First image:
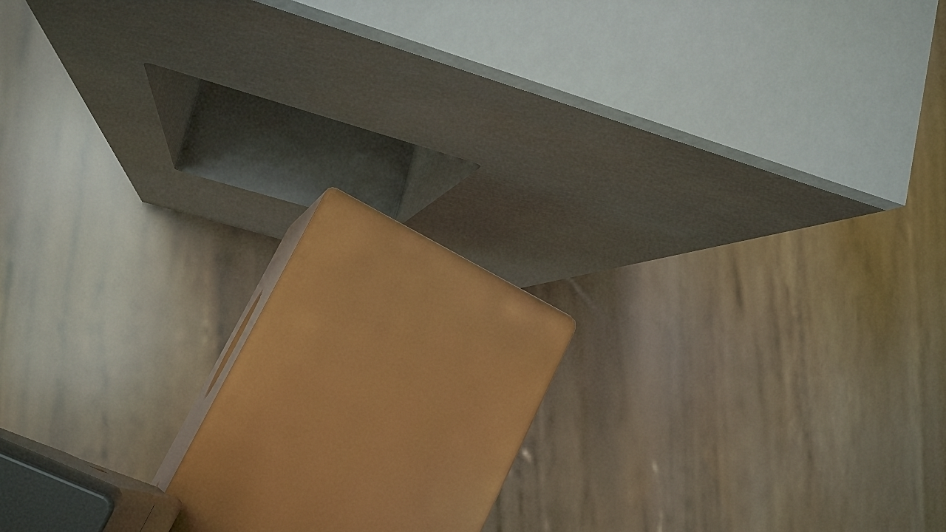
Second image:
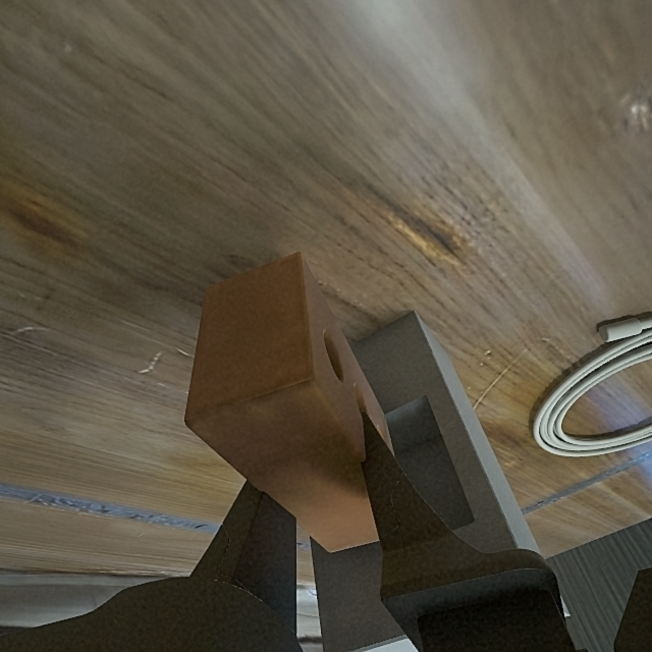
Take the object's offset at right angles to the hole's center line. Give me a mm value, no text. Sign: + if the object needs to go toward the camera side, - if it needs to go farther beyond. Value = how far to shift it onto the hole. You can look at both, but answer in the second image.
11.6
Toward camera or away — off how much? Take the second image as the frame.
11.6 mm away from the camera.
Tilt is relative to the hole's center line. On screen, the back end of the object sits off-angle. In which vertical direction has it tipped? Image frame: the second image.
Up
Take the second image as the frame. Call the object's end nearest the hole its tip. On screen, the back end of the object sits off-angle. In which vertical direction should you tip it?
Down
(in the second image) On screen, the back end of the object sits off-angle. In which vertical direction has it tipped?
Up
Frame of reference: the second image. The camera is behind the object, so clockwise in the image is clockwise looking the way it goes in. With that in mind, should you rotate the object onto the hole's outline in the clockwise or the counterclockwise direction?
Rotate it in the counterclockwise direction.
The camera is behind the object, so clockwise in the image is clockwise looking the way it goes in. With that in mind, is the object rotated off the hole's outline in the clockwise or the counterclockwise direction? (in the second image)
It's rotated off in the clockwise direction.
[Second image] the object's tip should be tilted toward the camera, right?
yes
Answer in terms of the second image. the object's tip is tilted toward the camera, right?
no
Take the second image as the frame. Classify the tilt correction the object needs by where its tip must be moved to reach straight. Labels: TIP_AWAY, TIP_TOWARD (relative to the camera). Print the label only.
TIP_TOWARD
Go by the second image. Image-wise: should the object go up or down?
Up
